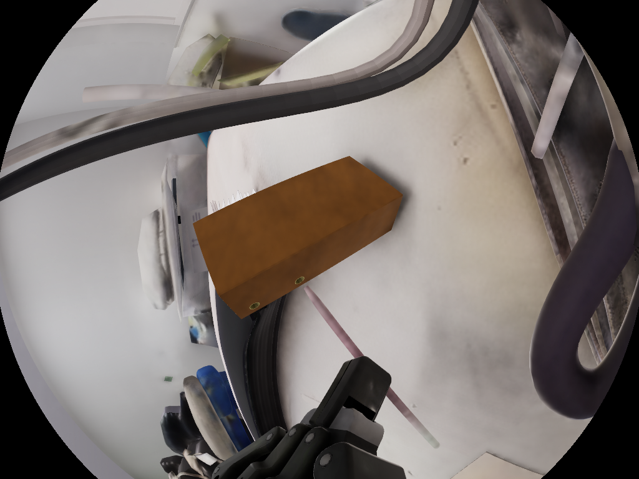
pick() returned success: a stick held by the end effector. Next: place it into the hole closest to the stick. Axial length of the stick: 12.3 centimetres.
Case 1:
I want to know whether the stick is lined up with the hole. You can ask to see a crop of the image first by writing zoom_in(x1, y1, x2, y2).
zoom_in(250, 240, 350, 340)
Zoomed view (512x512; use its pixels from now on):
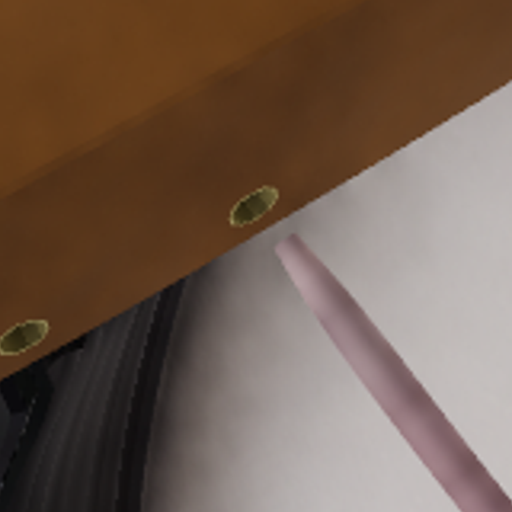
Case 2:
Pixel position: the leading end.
(284, 240)
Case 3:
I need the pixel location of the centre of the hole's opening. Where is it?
(253, 206)
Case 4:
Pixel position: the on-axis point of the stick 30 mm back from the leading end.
(475, 493)
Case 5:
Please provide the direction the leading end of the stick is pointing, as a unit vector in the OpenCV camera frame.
[-0.59, -0.76, 0.26]
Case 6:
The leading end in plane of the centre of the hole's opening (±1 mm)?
no
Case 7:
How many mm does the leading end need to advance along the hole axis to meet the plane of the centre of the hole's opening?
5.0 mm
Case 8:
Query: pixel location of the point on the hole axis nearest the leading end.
(280, 244)
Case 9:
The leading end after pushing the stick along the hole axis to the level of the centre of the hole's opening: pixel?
(257, 202)
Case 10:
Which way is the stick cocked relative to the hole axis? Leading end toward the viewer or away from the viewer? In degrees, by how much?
toward, 16.2°
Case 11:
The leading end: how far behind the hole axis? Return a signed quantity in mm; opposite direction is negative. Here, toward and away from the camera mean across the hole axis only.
-0.3
